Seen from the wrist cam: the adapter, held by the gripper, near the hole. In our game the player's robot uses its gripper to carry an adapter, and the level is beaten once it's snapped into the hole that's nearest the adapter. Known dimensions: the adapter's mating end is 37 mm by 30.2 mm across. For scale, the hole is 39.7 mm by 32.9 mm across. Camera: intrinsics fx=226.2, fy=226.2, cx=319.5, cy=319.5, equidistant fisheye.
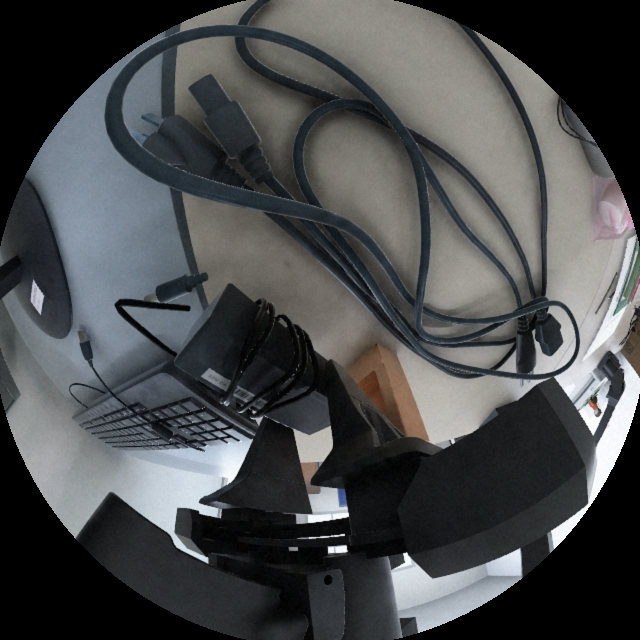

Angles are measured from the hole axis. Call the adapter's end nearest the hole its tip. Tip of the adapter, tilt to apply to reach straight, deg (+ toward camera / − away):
11°
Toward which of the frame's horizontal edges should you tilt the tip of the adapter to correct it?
Toward the top edge
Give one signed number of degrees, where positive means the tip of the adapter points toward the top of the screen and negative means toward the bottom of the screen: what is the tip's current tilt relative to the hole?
-8
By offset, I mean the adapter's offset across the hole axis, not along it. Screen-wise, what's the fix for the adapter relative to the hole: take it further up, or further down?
Take it further up on the screen.
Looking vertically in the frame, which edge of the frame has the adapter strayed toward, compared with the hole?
The bottom edge
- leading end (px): [329, 406]
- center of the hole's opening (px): [359, 403]
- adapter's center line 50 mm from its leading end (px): [267, 369]
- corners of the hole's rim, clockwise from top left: [339, 398], [374, 369], [386, 408], [344, 435]
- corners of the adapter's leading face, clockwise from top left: [306, 399], [348, 374], [357, 413], [309, 436]
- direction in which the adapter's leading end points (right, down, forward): [0.65, 0.58, 0.49]
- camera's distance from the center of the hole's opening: 16.0 cm
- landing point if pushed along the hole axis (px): [355, 414]
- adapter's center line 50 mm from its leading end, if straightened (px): [255, 378]
